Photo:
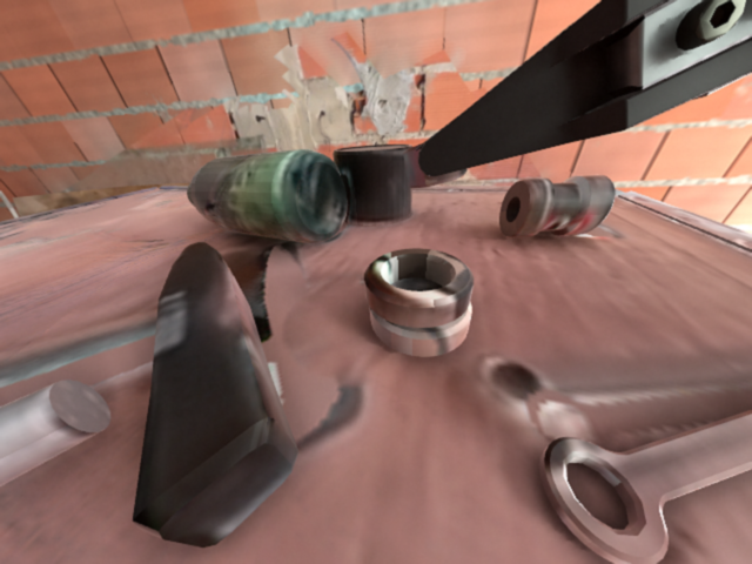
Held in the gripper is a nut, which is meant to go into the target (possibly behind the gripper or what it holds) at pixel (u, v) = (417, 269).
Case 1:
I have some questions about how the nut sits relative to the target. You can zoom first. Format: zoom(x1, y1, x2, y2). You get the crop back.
zoom(340, 110, 550, 320)
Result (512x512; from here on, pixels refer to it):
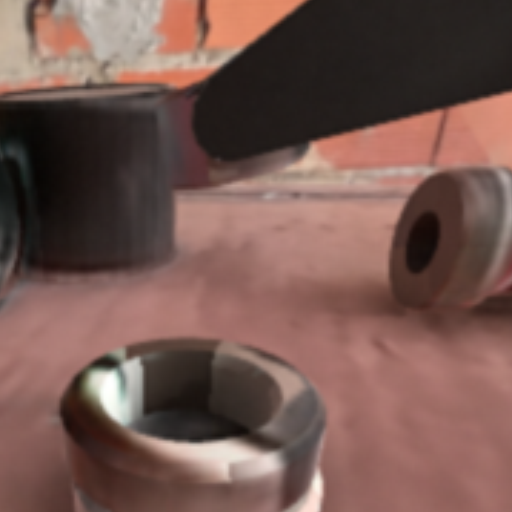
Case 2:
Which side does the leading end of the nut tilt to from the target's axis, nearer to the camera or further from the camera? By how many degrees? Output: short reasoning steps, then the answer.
If it were straight, the nut would be seen about 79° from end-on
It's seen about 84° from end-on
Its upper end leans 84 - 79 = 5° further from the camera, so its leading end points nearer to the camera
Answer: 5° nearer
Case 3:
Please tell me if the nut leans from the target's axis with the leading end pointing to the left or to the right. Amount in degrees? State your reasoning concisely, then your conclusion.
Leading end at [239, 175]
10 mm back along its center line: [226, 76]
If it were straight, that would be at [247, 72]
The difference has a component of 20.7 px to the left
At about 9.71 px/mm, that's 20.7 / 9.71 = 2.1 mm
Its upper end leans asin(2.1 / 10) = 12° that way, so its leading end points to the right
Answer: 12° right
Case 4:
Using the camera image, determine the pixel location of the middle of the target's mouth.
[188, 390]
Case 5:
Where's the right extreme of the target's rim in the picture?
[280, 395]
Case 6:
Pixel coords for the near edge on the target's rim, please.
[183, 442]
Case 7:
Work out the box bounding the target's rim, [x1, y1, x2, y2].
[102, 350, 279, 442]
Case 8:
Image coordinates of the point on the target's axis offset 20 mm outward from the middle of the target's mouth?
[194, 252]
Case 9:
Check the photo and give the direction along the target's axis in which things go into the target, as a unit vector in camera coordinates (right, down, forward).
[0.06, 0.83, 0.56]
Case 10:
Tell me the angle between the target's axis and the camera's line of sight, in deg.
59
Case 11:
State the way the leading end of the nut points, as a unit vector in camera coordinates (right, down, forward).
[0.25, 0.87, 0.42]
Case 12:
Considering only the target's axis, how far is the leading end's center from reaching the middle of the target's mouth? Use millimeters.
28.9 mm
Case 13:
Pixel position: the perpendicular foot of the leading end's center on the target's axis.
[198, 176]
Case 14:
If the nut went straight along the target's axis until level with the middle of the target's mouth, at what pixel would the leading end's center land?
[221, 391]
